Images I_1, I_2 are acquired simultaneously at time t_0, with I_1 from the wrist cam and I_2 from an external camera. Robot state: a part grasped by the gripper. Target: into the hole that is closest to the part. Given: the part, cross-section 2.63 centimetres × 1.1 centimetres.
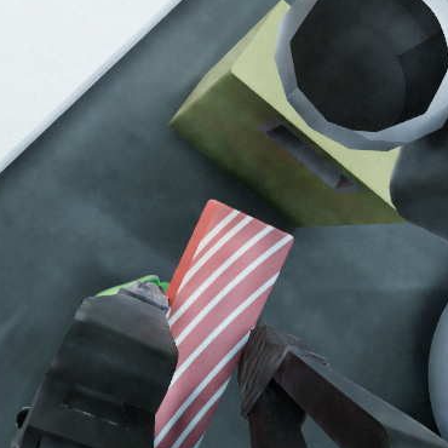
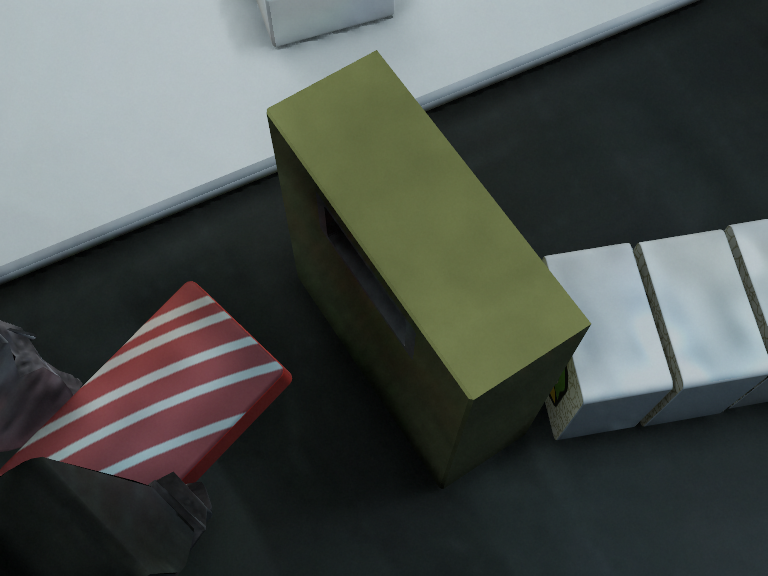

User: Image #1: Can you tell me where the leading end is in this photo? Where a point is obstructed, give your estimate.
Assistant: (252, 217)

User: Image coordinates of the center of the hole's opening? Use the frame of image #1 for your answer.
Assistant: (309, 158)

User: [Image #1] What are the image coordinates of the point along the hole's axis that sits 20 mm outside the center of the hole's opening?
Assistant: (273, 211)

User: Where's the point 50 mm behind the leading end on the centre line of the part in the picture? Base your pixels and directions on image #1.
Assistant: (181, 369)

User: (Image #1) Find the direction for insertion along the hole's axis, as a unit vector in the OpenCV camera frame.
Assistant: [0.56, -0.80, 0.20]

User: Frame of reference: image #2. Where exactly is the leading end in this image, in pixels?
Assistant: (243, 328)

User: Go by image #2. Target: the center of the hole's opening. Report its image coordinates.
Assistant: (364, 276)

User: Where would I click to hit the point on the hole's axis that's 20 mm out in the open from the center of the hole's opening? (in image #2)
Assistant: (276, 328)

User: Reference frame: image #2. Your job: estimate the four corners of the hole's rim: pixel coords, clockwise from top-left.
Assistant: (324, 205), (406, 322), (404, 346), (327, 236)

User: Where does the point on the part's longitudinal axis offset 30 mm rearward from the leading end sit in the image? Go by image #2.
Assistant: (131, 442)

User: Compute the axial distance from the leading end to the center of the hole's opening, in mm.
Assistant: 25.2 mm

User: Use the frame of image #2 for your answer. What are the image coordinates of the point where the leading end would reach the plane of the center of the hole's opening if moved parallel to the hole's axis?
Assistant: (353, 263)

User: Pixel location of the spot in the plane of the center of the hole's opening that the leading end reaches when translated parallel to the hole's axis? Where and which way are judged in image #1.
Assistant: (297, 150)

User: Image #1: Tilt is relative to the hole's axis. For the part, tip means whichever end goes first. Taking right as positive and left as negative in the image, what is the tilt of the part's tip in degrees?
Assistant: -9.3°

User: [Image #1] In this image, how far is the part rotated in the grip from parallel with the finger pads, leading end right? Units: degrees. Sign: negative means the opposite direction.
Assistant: 0.0

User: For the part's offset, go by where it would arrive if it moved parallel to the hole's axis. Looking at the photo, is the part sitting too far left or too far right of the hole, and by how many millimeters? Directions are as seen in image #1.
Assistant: Too far left, 4.2 mm

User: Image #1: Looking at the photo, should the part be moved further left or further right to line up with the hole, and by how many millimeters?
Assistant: Further right, 4.2 mm

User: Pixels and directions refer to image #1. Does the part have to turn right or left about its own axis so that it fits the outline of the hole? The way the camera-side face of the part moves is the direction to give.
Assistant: left

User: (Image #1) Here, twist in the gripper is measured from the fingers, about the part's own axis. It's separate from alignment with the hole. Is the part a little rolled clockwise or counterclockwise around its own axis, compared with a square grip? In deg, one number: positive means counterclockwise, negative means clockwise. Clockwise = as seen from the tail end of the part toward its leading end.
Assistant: -5.5

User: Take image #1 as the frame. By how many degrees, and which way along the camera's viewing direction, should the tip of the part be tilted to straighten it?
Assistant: 13.0° away from the camera

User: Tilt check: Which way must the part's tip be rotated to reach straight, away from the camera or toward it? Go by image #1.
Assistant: The tip must be rotated 13.0° away from the camera.

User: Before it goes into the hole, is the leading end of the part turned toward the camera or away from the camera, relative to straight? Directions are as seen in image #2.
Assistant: toward

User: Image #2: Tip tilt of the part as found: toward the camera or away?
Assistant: As found, the tip is tilted 4.8° toward the camera.

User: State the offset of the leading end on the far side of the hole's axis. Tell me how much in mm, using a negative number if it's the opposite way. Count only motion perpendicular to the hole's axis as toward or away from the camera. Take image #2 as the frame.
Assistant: 2.6

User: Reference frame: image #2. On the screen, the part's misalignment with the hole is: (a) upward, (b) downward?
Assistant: (a) upward

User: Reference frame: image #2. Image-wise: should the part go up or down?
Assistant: Down
